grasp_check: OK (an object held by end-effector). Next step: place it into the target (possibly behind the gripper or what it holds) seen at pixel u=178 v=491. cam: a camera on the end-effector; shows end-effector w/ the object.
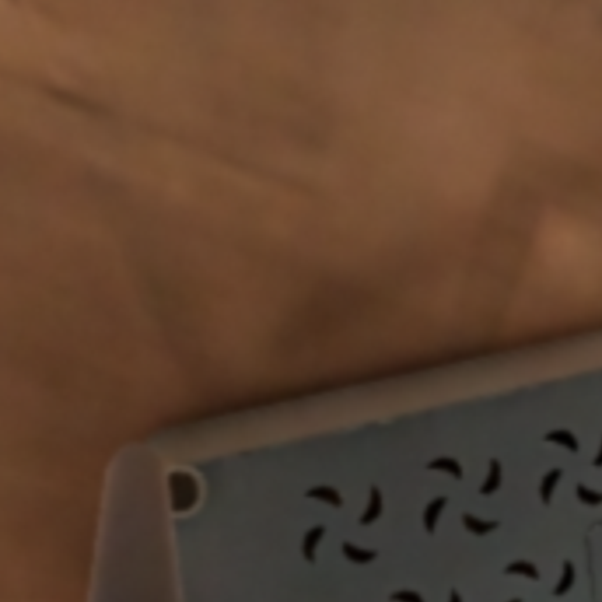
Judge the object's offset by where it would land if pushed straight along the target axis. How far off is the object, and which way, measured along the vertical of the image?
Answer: 15.3 mm toward the top
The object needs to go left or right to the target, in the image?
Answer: Right
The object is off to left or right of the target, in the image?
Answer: Left
